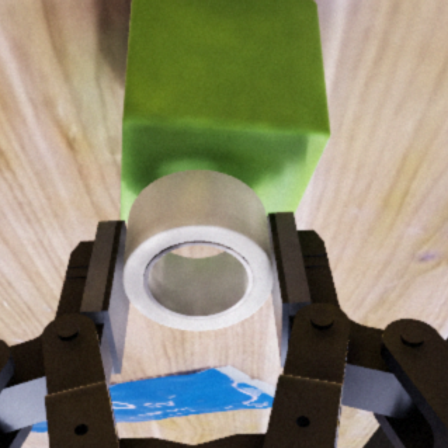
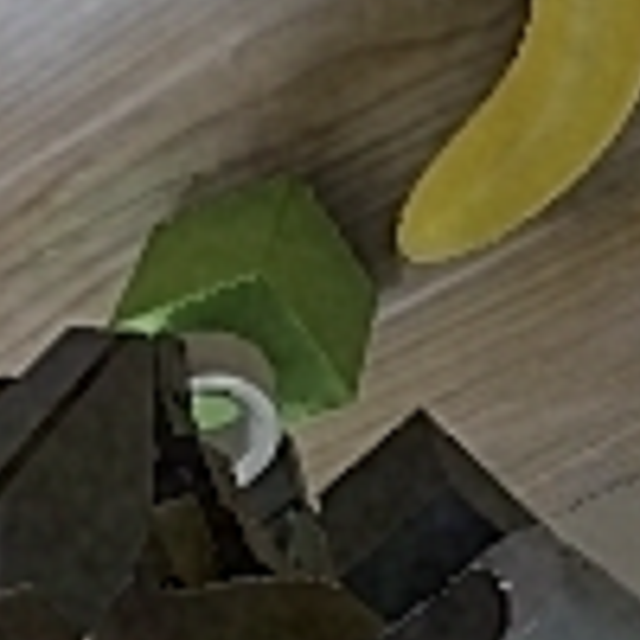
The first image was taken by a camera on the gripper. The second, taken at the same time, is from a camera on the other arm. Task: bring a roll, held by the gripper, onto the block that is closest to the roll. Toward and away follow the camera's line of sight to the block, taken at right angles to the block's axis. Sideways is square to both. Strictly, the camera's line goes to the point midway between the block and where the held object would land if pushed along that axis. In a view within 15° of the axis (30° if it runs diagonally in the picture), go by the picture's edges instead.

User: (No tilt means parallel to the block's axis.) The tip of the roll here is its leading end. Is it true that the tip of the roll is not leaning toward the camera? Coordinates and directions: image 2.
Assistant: Yes
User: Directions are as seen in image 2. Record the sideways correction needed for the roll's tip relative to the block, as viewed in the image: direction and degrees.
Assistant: Right, 13°
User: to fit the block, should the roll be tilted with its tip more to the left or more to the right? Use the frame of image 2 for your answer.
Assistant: right
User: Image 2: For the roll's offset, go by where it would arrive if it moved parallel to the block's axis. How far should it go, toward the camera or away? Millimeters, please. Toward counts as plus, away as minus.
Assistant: -0.9 mm
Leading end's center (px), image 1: (197, 224)
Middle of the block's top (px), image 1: (215, 184)
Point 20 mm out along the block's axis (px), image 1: (215, 245)
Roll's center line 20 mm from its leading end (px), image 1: (198, 274)
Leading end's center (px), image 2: (203, 390)
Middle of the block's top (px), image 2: (231, 369)
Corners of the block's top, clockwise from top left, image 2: (101, 332), (260, 274), (357, 405), (204, 457)
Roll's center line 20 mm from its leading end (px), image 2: (205, 430)
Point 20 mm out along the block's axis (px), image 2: (214, 419)
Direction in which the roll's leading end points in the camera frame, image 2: [-0.27, -0.36, 0.89]
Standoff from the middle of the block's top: 0.0117 m
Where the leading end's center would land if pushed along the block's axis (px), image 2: (213, 361)
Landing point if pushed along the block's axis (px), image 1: (197, 189)
